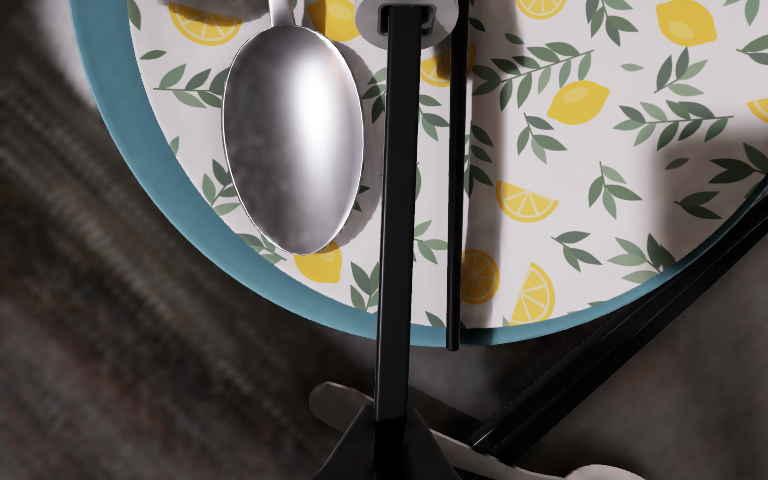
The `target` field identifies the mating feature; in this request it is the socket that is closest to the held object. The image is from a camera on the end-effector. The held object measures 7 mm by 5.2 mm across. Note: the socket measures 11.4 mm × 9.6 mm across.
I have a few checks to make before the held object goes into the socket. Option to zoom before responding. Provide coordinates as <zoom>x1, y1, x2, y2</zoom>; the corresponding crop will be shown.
<zoom>330, 0, 470, 140</zoom>
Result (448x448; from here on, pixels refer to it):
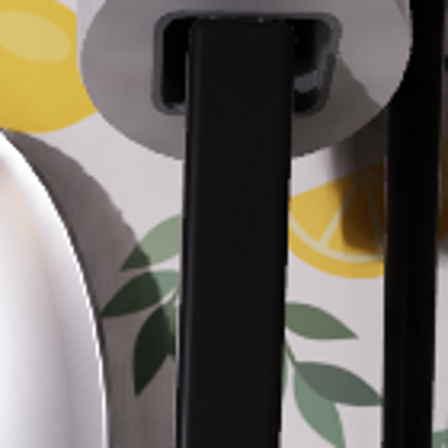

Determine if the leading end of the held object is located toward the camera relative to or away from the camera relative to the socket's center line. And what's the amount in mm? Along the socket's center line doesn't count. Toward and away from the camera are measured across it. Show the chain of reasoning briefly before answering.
Leading end at [241, 33], socket at [243, 66]
Gap along the axis ≈ 0.7 mm
Pushed straight in, it lands at [240, 24]
Its miss has a component of 42.6 px toward the camera
Scale that way ≈ 10.14 px/mm
Offset = 42.6 / 10.14 = 4.2 mm
=> toward, 4.2 mm

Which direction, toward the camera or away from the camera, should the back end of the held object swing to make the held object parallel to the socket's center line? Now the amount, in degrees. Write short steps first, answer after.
If it were straight, the held object would be seen about 51° from end-on
It's seen about 63° from end-on
Its back end leans 63 - 51 = 12° away from the camera, so its leading end points toward the camera
=> toward, 12°

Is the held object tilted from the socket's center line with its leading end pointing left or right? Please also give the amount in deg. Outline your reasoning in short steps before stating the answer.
Leading end at [241, 33]
20 mm back along its center line: [229, 333]
If it were straight, that would be at [249, 307]
The difference has a component of 20.5 px left
At about 15.3 px/mm, that's 20.5 / 15.3 = 1.3 mm
Its back end leans asin(1.3 / 20) = 4° that way, so its leading end points right
=> right, 4°

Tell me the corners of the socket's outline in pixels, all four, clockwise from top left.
[163, 16], [335, 18], [316, 112], [160, 111]

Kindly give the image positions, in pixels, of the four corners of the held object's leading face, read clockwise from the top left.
[191, 10], [298, 17], [288, 56], [186, 49]

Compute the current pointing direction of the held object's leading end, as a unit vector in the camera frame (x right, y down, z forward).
[0.04, -1.00, 0.00]

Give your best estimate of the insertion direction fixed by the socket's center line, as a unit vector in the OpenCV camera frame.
[-0.02, -0.98, 0.21]

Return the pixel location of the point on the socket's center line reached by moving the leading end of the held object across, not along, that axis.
[244, 76]

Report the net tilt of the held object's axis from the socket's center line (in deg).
12°
